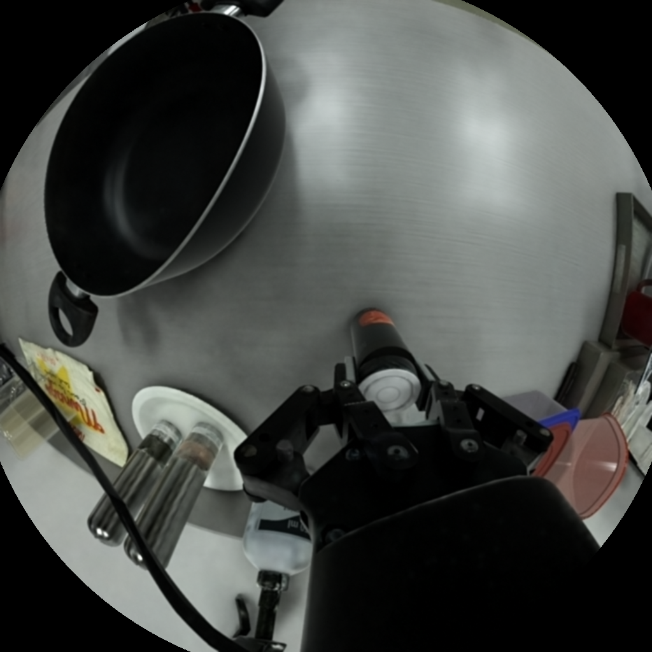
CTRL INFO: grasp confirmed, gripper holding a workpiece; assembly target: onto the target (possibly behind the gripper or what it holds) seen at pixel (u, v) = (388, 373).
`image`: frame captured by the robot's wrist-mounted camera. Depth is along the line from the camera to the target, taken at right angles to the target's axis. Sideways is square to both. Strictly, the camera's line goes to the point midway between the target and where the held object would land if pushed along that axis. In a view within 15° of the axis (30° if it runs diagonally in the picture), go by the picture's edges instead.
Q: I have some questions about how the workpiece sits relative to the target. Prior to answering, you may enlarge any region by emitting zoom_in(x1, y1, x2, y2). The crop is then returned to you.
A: zoom_in(330, 330, 460, 460)
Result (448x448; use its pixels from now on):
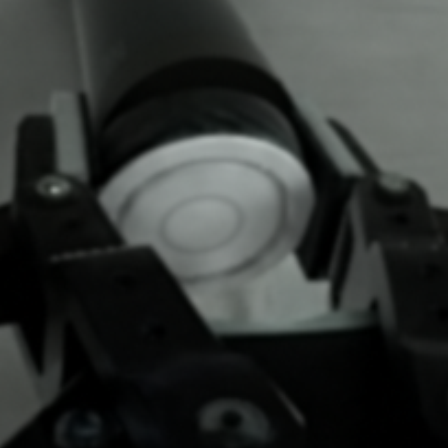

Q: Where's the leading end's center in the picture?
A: (191, 174)

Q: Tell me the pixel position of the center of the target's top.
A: (200, 151)

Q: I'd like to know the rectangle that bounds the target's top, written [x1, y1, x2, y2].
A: [96, 56, 301, 236]

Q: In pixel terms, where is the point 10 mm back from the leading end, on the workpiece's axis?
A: (199, 213)

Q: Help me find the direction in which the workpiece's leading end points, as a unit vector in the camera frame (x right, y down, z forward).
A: [0.04, -0.51, 0.86]

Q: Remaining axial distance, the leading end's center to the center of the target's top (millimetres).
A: 7 mm

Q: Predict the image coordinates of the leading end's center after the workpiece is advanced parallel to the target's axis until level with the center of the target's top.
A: (185, 155)

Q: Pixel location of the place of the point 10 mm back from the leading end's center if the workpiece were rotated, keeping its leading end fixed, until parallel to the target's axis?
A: (201, 205)

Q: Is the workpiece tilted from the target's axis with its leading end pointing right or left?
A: right

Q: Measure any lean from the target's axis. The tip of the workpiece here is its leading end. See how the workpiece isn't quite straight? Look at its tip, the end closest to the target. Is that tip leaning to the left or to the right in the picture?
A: Right

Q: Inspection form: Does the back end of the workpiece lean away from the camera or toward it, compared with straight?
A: The back end leans 9.8° away from the camera.

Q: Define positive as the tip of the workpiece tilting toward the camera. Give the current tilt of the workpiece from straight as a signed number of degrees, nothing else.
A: 9.8
